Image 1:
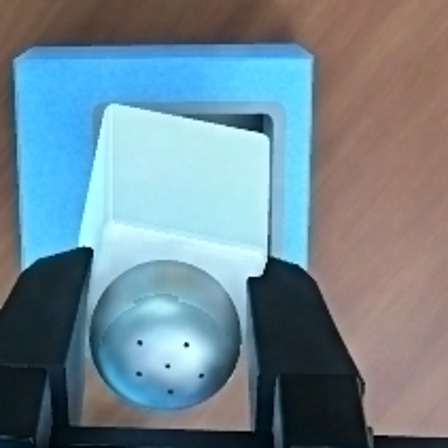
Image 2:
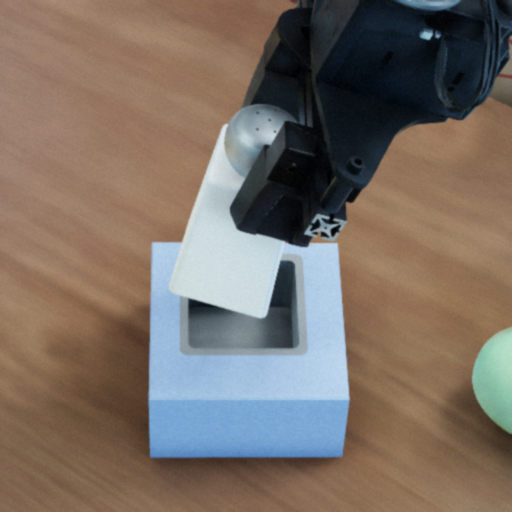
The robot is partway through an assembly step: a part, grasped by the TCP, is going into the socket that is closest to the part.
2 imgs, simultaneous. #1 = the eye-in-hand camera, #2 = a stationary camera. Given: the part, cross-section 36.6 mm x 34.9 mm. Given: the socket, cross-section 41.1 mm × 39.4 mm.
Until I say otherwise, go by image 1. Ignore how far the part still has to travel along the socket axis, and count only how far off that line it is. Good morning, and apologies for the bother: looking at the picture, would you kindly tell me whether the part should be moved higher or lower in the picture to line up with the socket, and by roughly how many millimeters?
Lower, by 6.4 mm

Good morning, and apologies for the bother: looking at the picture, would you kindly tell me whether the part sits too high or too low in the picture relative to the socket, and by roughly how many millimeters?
Too high, by 6.4 mm

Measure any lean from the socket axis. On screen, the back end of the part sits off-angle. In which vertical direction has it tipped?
Down

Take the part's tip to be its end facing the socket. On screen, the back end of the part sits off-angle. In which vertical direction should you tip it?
Up

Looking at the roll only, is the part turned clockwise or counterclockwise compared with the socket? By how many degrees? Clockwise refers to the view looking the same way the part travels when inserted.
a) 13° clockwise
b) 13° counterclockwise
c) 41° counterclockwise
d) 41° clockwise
a

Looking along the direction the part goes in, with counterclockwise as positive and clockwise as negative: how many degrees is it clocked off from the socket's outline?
-13°

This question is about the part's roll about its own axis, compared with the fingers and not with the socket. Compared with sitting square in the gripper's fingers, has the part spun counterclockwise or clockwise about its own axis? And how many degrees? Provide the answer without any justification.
clockwise, 12°
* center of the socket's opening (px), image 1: (188, 192)
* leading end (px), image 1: (172, 188)
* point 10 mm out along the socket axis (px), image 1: (189, 201)
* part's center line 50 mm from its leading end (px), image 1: (170, 295)
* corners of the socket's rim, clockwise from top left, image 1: (104, 114), (273, 113), (270, 267), (107, 267)
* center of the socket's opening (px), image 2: (242, 303)
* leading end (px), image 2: (226, 269)
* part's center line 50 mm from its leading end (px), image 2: (255, 171)
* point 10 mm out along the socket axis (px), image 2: (243, 285)
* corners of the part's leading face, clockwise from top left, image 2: (189, 218), (283, 245), (264, 321), (166, 293)
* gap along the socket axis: 23.9 mm
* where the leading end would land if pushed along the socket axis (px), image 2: (225, 312)
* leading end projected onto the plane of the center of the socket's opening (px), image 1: (172, 166)
